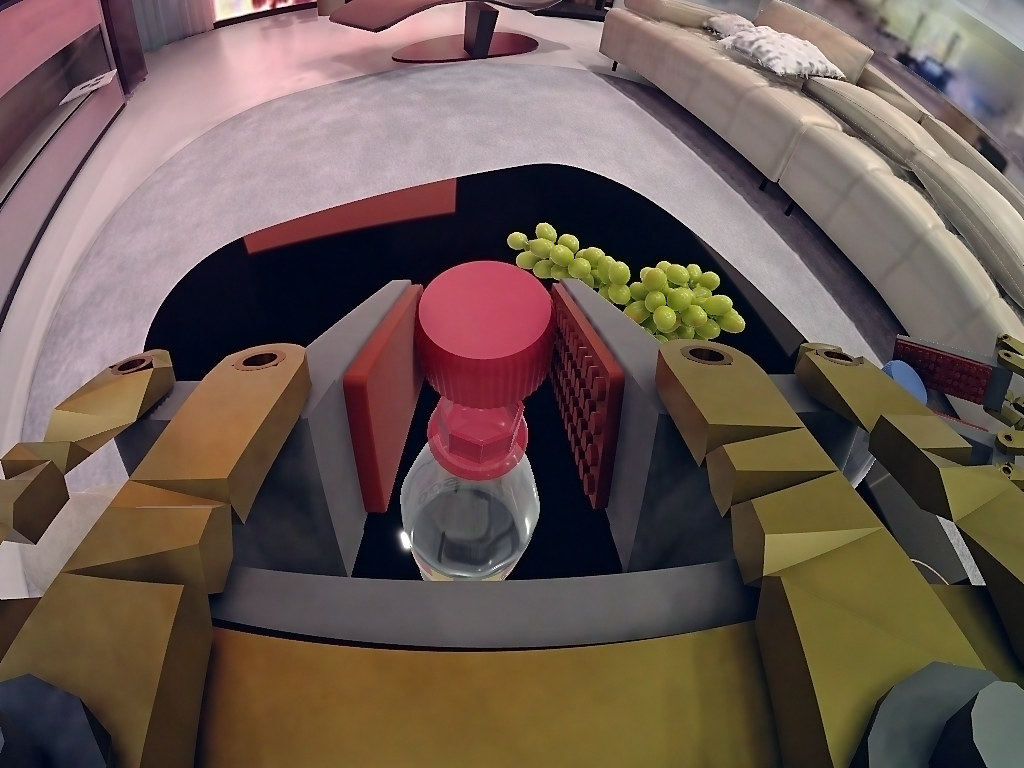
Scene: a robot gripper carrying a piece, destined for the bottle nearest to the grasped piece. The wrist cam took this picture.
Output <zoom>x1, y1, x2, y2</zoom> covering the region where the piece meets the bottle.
<zoom>390, 280, 620, 510</zoom>
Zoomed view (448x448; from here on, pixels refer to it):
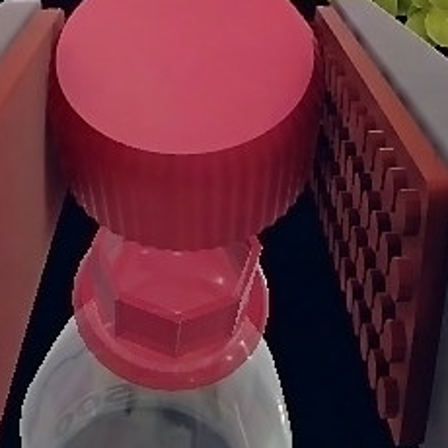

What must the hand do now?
Swing the piece's back end 5° right, pivoting on its bottom. Move the piece 3 mm farther from the camera. Then slide it straight on.

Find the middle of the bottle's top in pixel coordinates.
(177, 245)

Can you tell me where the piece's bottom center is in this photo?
(186, 140)

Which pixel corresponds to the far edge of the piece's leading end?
(198, 45)

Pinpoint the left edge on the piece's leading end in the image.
(61, 132)

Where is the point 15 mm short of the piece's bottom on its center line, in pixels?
(184, 55)

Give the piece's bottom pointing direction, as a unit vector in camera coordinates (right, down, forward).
[-0.03, 0.54, 0.84]

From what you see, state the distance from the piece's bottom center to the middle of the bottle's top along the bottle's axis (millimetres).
29 mm

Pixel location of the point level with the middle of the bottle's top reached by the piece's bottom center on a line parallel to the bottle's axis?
(172, 261)

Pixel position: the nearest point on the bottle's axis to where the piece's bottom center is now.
(192, 122)

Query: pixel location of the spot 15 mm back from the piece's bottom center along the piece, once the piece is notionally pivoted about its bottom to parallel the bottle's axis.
(197, 54)
